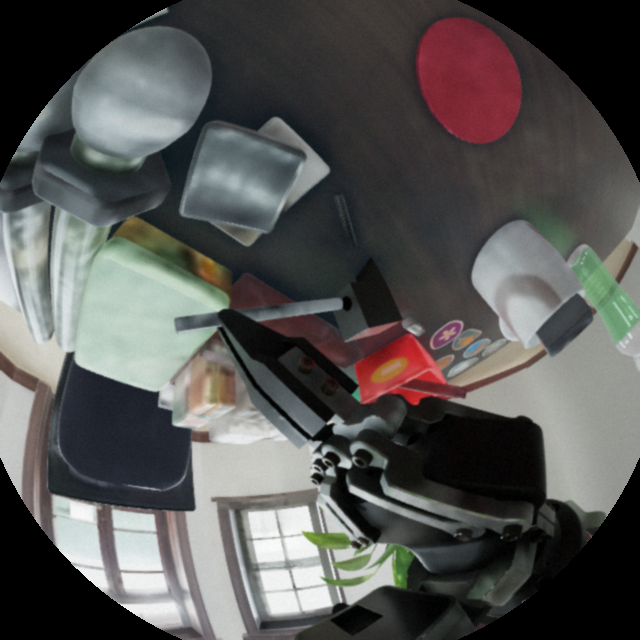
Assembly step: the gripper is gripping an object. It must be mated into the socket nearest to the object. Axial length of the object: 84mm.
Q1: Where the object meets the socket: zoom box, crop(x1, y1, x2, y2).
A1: crop(310, 280, 410, 380)
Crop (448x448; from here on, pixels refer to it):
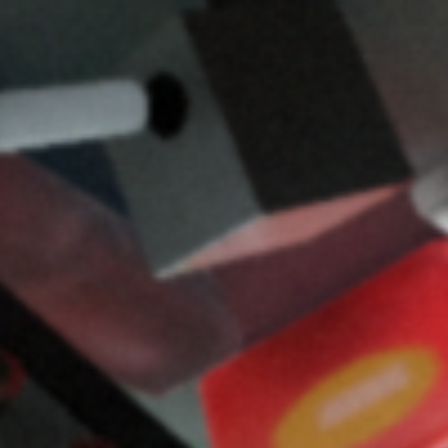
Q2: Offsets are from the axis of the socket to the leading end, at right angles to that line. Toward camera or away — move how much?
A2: 3.9 mm away from the camera.
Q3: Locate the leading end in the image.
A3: [133, 105]
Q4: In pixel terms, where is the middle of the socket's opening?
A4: [164, 105]
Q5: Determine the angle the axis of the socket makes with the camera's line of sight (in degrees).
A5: 48 deg
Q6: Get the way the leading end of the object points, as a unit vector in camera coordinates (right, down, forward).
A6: [0.81, -0.13, 0.58]
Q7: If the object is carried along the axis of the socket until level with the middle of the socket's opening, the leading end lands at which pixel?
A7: [184, 99]
